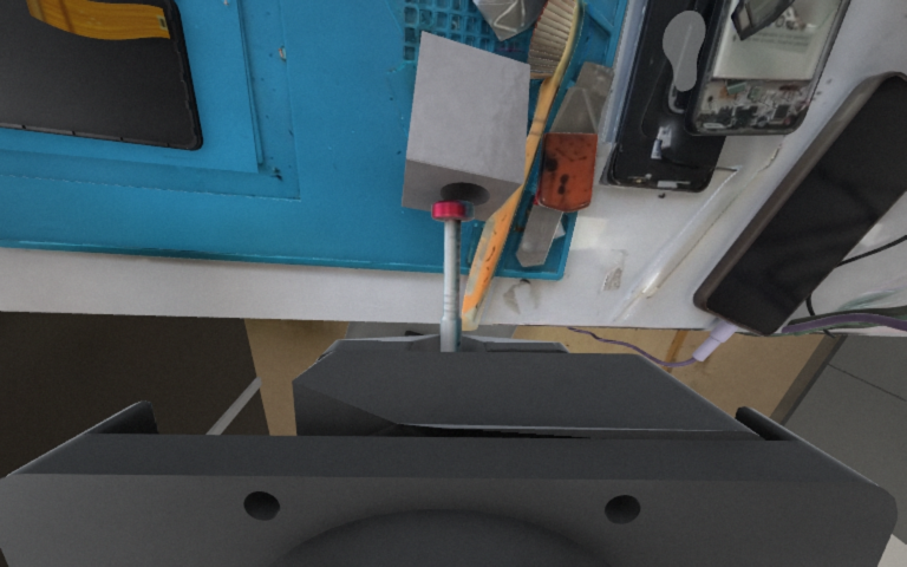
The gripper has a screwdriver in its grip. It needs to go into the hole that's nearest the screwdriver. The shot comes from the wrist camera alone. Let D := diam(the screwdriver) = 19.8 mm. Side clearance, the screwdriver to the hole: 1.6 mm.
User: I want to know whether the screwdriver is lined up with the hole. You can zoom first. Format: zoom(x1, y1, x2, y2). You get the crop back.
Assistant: zoom(340, 110, 580, 350)
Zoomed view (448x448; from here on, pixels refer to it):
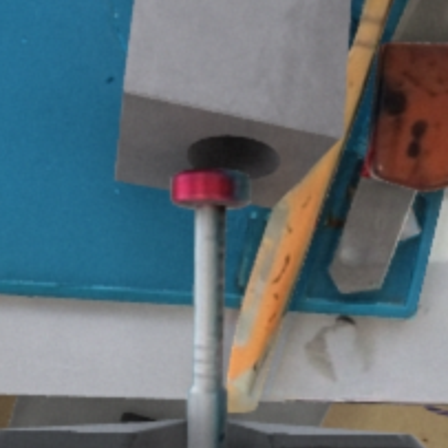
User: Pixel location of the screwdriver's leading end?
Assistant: (211, 176)
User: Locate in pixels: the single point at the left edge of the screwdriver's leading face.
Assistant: (170, 175)
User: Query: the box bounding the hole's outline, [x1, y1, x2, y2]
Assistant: [185, 135, 280, 180]
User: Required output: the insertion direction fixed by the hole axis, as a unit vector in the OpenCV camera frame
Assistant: [0.09, -0.99, 0.14]
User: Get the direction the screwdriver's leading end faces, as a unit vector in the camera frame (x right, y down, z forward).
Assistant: [0.02, -1.00, -0.09]
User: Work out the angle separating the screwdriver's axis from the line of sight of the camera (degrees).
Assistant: 79 degrees
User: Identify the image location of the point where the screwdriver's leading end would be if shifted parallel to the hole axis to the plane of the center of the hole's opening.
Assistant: (212, 161)
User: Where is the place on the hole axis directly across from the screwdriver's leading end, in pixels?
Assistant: (231, 174)
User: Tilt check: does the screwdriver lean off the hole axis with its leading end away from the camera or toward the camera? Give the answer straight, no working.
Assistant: toward
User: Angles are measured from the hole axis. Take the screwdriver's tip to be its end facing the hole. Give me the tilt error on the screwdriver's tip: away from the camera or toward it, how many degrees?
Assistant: Toward the camera, 13°
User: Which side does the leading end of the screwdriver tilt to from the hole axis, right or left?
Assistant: left
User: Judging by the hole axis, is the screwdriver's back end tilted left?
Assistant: no
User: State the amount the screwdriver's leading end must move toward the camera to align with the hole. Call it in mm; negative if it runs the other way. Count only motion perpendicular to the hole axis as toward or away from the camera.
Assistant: 1.7
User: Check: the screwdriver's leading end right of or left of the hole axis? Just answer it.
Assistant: left
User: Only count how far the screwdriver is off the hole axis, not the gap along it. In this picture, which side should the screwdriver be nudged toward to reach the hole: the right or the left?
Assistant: It should be nudged toward the right.
